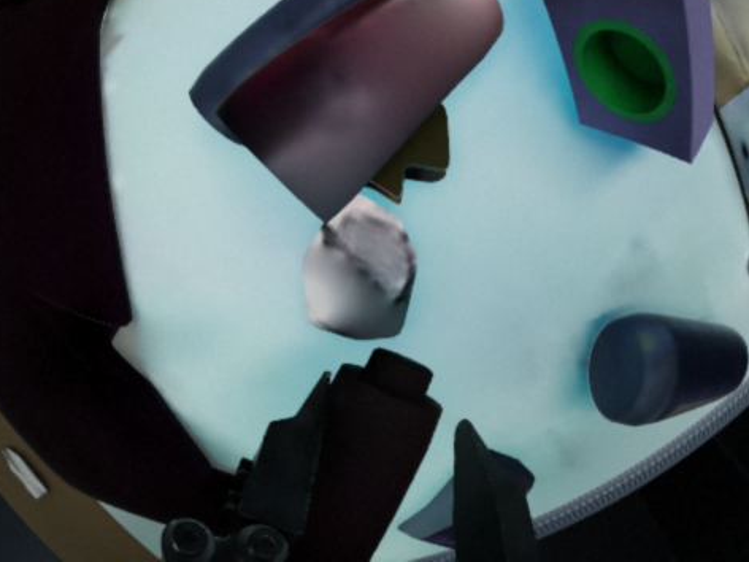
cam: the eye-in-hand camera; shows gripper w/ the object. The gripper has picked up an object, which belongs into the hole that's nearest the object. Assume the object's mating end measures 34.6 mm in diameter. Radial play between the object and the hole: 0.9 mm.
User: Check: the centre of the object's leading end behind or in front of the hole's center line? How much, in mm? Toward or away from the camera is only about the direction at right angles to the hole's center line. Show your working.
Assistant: Leading end at [404, 359], hole at [622, 73]
Gap along the axis ≈ 127.3 mm
Pushed straight in, it lands at [638, 98]
Its miss has a component of 7.8 px away from the viewer
Scale that way ≈ 1.79 px/mm
Offset = 7.8 / 1.79 = 4.4 mm
Final answer: 4.4 mm behind

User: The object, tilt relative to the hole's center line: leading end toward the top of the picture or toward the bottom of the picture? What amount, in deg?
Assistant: 23° up

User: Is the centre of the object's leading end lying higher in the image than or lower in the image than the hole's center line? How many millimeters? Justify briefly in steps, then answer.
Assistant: Leading end at [404, 359], hole at [622, 73]
Gap along the axis ≈ 127.3 mm
Pushed straight in, it lands at [638, 98]
Its miss has a component of 28.5 px toward the bottom of the picture
Scale that way ≈ 2.66 px/mm
Offset = 28.5 / 2.66 = 10.7 mm
Final answer: 10.7 mm lower
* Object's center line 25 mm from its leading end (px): [370, 434]
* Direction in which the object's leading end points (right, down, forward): [0.40, -0.91, 0.10]
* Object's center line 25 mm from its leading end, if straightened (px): [342, 415]
